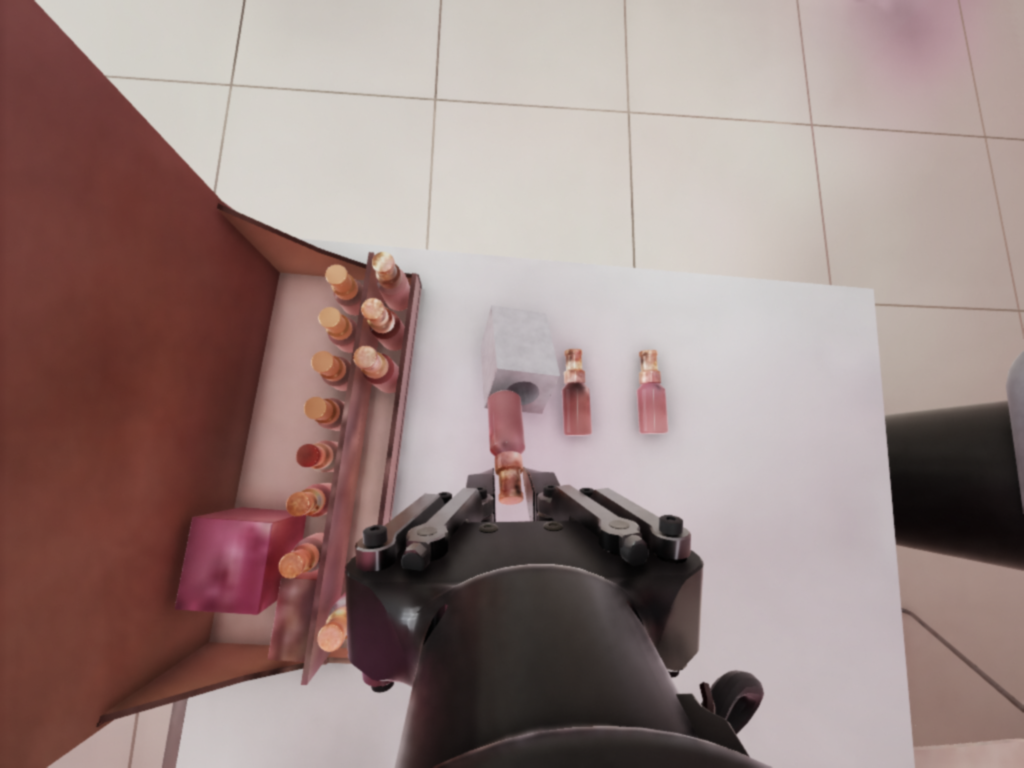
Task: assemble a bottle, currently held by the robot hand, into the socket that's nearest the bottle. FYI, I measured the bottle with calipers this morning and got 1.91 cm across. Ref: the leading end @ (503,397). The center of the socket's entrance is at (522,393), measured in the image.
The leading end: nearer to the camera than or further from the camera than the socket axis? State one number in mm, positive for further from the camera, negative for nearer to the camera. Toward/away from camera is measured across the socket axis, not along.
-3.0
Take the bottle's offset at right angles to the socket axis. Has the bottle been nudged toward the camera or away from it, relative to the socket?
Toward it
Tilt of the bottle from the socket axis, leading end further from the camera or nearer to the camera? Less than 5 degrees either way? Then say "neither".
Nearer
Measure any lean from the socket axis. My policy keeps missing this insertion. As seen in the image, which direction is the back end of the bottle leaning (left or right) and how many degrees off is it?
Left, 2 degrees
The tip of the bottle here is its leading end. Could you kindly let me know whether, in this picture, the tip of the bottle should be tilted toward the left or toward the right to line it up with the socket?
The tip should be tilted toward the left.
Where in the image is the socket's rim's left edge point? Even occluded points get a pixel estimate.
(504,395)
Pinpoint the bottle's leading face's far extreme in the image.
(505,406)
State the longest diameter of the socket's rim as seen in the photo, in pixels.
35
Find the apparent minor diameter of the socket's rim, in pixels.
23
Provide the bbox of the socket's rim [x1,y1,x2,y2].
[504, 381, 539, 405]
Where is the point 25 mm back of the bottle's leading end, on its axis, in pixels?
(506,437)
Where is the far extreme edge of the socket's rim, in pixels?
(523,405)
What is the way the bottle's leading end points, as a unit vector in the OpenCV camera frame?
[-0.07, -0.84, 0.54]
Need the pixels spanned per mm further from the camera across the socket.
1.2
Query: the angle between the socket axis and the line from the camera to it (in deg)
48
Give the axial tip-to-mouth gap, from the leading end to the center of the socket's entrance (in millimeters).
4.3
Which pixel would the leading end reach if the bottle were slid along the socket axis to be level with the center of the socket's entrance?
(503,392)
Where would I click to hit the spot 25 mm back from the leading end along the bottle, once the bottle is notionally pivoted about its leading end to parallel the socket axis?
(507,433)
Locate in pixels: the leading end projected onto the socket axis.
(522,399)
